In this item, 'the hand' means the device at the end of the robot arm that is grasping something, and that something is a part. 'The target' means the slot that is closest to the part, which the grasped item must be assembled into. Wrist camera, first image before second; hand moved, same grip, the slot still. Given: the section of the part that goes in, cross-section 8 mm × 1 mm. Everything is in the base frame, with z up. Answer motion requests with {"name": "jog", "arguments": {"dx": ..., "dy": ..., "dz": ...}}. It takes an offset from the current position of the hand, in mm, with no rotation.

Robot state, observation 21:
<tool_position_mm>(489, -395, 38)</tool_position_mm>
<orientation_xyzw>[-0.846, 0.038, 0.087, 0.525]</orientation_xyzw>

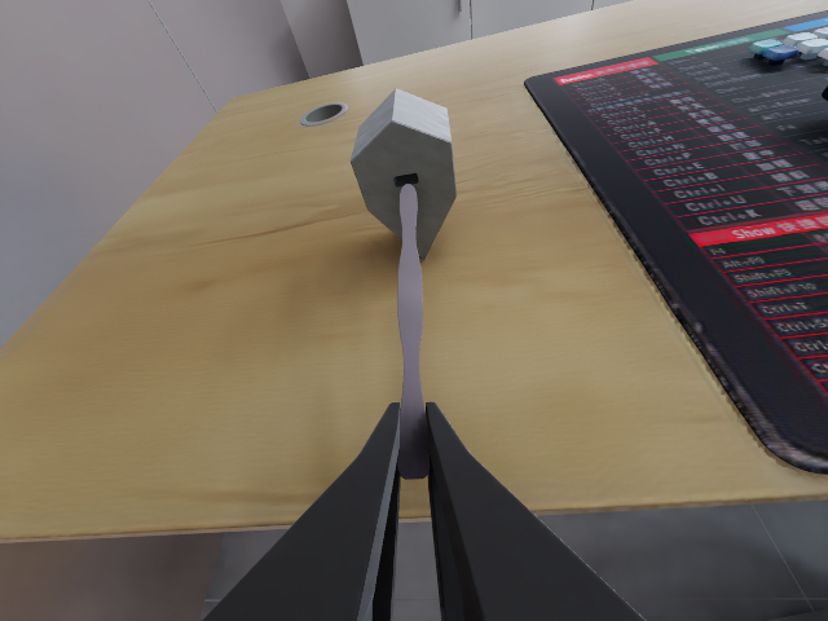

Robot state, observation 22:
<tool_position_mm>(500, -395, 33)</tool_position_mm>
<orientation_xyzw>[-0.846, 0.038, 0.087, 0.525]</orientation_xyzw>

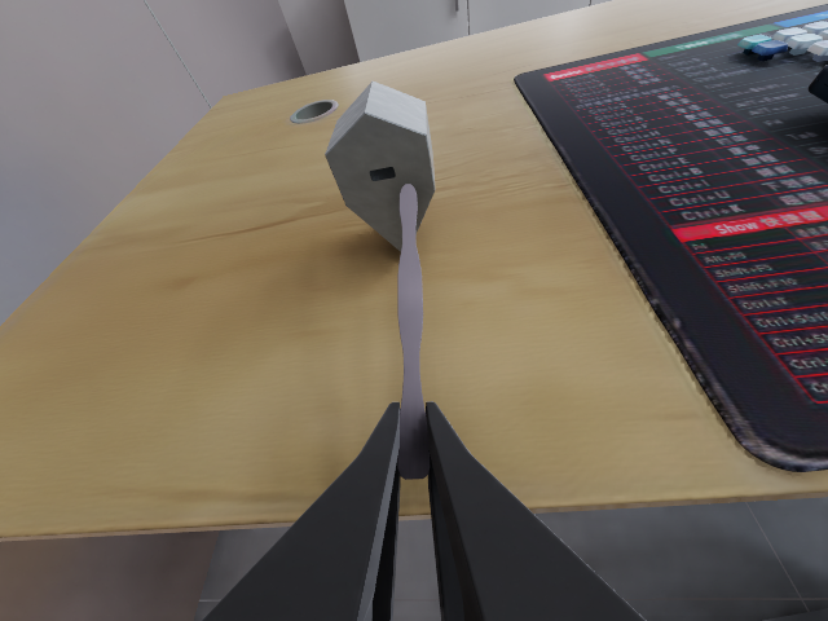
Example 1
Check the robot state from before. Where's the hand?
(500, -395, 33)
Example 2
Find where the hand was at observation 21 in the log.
(489, -395, 38)
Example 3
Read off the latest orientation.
[-0.846, 0.038, 0.087, 0.525]
